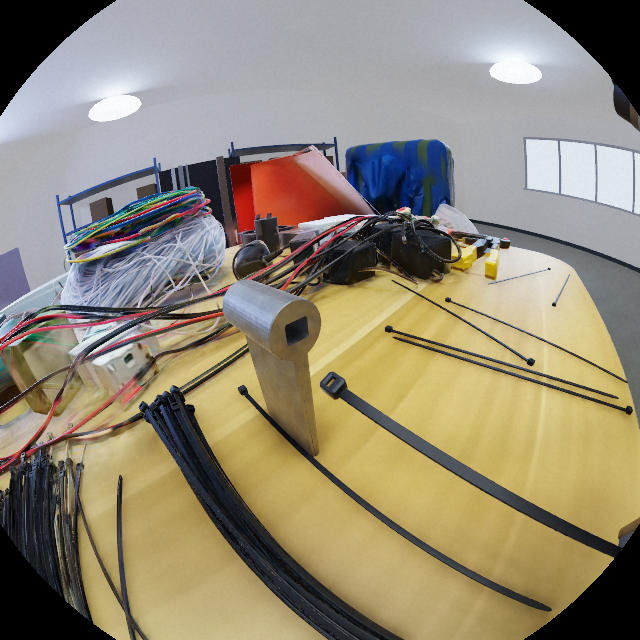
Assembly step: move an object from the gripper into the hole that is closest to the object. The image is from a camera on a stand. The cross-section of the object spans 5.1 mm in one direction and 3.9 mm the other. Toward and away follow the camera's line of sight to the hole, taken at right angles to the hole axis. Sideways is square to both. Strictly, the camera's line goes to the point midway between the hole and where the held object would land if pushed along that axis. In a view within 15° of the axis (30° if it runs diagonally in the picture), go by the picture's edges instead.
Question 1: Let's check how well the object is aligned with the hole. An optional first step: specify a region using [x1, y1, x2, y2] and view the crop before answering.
[240, 250, 450, 460]
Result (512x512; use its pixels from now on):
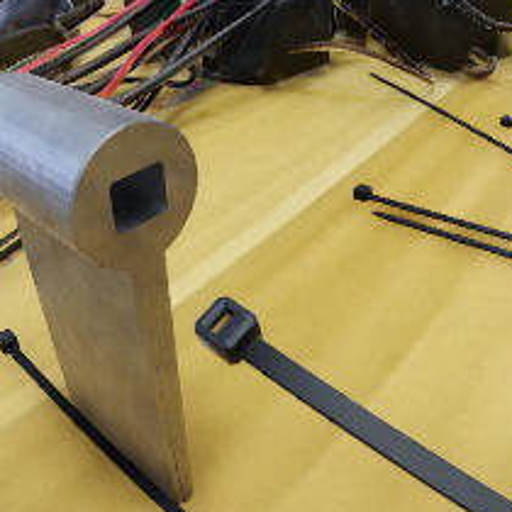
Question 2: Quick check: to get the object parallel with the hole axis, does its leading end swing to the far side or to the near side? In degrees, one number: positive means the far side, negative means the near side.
7
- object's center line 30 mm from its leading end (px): [455, 482]
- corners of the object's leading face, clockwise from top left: [221, 290], [229, 308], [198, 342], [188, 325]
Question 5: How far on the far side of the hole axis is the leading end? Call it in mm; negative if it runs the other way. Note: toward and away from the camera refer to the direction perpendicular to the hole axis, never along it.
-2.1
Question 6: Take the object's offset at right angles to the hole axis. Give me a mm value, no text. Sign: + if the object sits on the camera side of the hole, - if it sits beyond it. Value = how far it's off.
2.1
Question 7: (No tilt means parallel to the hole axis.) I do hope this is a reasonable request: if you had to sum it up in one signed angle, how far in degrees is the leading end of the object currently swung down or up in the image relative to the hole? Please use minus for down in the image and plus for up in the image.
+4°
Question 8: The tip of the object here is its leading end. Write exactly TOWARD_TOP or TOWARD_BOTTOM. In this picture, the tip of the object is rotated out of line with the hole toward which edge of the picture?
TOWARD_TOP
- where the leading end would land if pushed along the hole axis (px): [98, 245]
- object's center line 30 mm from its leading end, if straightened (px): [462, 464]
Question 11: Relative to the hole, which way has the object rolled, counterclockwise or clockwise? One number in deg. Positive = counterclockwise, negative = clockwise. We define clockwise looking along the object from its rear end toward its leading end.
21
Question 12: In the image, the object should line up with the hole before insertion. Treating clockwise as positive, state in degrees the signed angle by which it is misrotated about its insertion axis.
-21°
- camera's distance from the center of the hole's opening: 8.2 cm
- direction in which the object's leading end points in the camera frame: [-0.70, -0.39, 0.60]
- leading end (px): [209, 317]
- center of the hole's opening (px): [139, 197]
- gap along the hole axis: 20.6 mm
